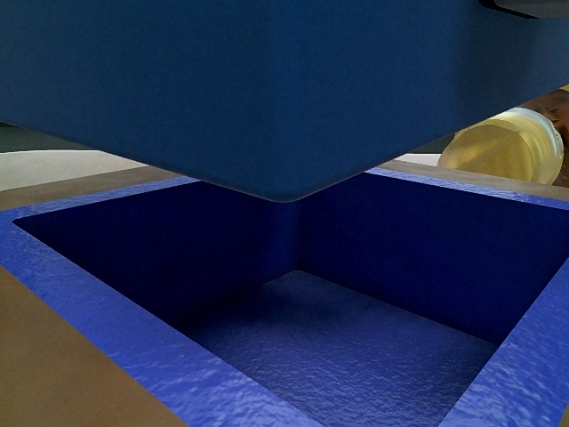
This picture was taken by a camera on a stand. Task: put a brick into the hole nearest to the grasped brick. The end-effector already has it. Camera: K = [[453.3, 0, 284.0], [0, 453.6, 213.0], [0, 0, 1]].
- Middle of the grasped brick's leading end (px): [271, 96]
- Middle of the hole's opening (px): [316, 218]
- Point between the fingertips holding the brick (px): [260, 9]
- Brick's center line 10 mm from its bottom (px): [268, 23]
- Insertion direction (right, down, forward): [-0.01, 0.95, 0.32]
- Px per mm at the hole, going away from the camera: 2.1
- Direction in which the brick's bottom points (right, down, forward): [0.03, 0.93, 0.37]
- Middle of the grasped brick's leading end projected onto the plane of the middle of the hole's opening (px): [270, 215]
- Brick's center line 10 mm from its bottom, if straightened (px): [271, 23]
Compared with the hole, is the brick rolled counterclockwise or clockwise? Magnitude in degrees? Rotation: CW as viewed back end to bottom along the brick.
Counterclockwise, 0.4 degrees
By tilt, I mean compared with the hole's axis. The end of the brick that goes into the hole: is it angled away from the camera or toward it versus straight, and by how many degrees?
Away from the camera, 3.6°
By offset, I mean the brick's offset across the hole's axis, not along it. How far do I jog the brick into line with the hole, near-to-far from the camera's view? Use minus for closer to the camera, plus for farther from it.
-1 mm
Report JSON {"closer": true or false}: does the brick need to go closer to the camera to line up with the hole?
{"closer": true}
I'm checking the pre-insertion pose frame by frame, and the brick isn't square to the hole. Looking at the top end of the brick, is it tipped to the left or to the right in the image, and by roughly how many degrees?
To the left, about 2.2°
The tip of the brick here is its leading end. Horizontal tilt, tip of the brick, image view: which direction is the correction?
Left
